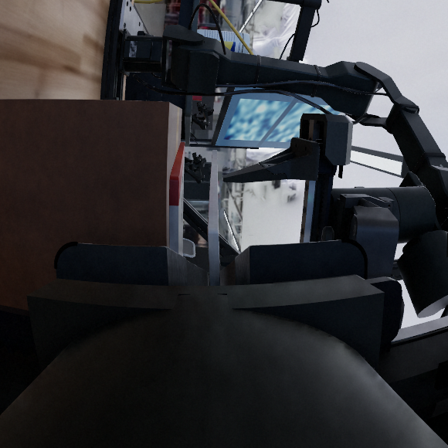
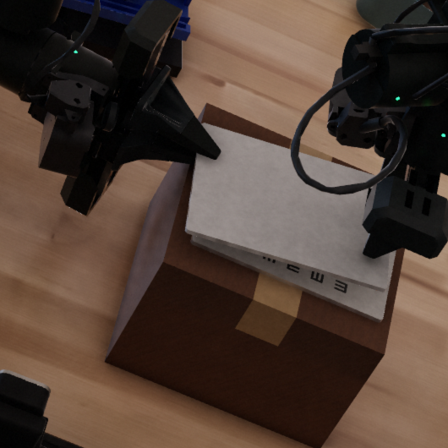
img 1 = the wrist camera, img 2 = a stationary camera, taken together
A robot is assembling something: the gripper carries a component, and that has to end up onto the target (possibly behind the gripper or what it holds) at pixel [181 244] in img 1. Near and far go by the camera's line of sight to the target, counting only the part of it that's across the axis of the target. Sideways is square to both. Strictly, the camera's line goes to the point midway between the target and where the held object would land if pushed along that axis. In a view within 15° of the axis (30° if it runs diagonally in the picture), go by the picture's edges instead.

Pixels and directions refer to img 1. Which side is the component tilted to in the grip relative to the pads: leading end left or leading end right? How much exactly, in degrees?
Can't tell exactly from this view: somewhere between 100 degrees left and 62 degrees left. A closer look or another angle would help.
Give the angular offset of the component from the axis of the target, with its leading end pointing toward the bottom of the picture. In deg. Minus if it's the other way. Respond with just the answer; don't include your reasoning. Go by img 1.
+1
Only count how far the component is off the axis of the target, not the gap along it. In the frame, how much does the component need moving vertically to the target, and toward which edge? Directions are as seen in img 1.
15 mm, toward the top edge
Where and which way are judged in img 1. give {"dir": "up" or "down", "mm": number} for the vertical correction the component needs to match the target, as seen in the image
{"dir": "up", "mm": 15}
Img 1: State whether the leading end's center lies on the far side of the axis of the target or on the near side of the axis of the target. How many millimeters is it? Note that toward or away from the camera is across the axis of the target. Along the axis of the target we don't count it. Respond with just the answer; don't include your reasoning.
10 mm to the near side
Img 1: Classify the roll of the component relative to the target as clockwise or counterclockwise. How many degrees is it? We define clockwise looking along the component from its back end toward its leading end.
4 degrees counterclockwise
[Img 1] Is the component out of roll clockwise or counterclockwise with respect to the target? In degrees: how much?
4 degrees counterclockwise
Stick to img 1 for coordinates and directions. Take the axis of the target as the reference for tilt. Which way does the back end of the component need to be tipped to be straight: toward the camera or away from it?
The back end needs to be tipped away from the camera.
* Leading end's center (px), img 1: [213, 266]
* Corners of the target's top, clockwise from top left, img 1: [185, 141], [184, 399], [183, 272], [179, 176]
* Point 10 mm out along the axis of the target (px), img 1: [196, 245]
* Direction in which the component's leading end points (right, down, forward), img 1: [-1.00, 0.01, -0.10]
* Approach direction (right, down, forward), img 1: [-0.98, -0.04, -0.18]
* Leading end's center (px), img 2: [291, 208]
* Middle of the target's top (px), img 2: [300, 224]
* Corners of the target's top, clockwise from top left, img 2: [220, 130], [404, 209], [383, 321], [191, 240]
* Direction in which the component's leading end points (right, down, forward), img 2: [-0.34, 0.69, 0.63]
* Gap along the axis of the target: 21 mm
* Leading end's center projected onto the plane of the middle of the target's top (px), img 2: [281, 225]
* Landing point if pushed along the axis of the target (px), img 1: [181, 266]
